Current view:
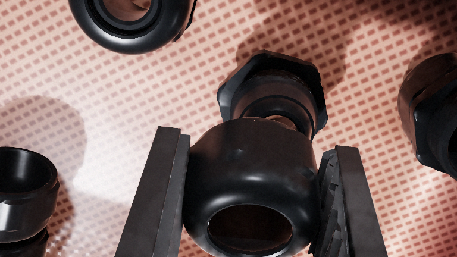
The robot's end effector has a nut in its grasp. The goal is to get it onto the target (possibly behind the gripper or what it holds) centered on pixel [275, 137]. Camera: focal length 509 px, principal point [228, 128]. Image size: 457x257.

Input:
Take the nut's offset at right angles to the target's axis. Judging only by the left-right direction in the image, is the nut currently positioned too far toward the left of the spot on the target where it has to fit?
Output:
Yes
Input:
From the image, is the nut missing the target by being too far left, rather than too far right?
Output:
Yes
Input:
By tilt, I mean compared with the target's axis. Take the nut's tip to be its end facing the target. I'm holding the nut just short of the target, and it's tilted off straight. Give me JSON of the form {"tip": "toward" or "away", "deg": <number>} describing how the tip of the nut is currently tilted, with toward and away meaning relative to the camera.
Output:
{"tip": "toward", "deg": 16.1}
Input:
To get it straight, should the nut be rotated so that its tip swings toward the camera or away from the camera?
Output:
Away from the camera
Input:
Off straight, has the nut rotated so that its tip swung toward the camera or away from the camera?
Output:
Toward the camera
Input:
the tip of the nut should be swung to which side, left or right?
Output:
left
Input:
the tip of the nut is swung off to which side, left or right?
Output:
right
